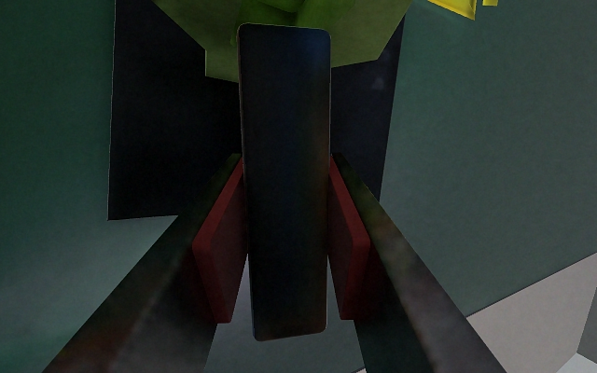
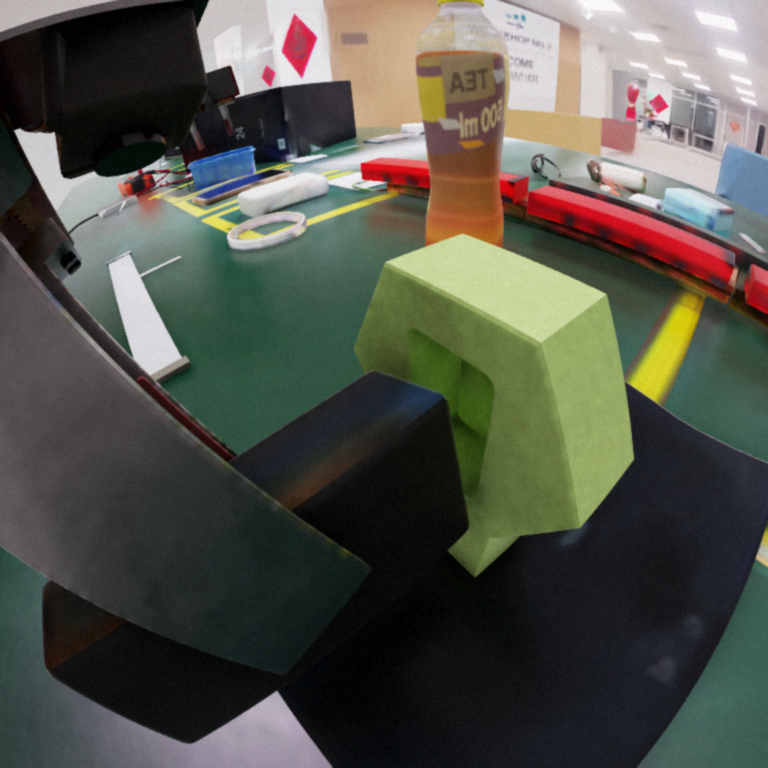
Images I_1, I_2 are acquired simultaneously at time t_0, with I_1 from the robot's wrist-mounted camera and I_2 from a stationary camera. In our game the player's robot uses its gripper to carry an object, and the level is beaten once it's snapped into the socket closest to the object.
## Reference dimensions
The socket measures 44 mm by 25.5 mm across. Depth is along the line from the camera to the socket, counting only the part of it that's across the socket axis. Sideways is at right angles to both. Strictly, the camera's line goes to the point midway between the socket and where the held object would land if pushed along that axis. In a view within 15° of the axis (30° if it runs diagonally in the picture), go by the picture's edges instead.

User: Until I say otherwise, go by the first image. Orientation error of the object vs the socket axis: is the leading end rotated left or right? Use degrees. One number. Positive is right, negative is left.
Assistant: -5

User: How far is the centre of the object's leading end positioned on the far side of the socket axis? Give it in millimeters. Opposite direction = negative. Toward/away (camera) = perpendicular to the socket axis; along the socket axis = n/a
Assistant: 4

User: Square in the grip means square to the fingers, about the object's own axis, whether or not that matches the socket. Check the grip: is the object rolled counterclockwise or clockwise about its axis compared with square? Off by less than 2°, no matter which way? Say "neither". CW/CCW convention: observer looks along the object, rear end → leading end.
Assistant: clockwise

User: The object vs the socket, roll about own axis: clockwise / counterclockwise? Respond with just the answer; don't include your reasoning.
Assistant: counterclockwise

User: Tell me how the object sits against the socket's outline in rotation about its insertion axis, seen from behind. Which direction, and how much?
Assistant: Counterclockwise, 15 degrees

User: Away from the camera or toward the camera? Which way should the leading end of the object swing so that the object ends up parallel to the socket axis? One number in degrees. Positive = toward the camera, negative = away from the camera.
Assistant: -1

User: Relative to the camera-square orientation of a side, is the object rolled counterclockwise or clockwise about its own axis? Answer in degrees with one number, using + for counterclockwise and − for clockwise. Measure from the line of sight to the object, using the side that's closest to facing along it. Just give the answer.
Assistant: -5

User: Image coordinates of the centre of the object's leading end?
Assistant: [279, 57]

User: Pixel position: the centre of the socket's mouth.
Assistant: [280, 27]

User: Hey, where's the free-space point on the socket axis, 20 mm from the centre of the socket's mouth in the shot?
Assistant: [276, 95]

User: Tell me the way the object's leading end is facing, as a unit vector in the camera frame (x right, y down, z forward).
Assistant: [-0.01, -0.98, -0.17]

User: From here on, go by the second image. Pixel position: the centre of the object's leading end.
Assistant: [427, 451]

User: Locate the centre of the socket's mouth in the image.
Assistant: [445, 422]

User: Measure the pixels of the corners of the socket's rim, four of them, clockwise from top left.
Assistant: [407, 323], [496, 380], [474, 503], [413, 448]

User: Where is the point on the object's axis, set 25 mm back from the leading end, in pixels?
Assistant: [346, 516]

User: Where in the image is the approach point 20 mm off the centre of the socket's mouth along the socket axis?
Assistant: [378, 467]

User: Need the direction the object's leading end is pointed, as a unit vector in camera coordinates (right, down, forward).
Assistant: [0.74, -0.49, 0.47]

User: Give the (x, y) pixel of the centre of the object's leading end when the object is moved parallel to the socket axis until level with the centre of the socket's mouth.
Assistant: [449, 436]

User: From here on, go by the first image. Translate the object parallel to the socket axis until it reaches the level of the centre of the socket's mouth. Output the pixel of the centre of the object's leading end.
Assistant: [281, 34]

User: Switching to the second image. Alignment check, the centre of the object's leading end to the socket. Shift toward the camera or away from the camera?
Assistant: toward

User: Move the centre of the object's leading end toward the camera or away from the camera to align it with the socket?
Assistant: toward

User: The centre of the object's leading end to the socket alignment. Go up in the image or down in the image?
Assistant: up

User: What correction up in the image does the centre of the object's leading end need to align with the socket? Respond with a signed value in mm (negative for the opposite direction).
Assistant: 3
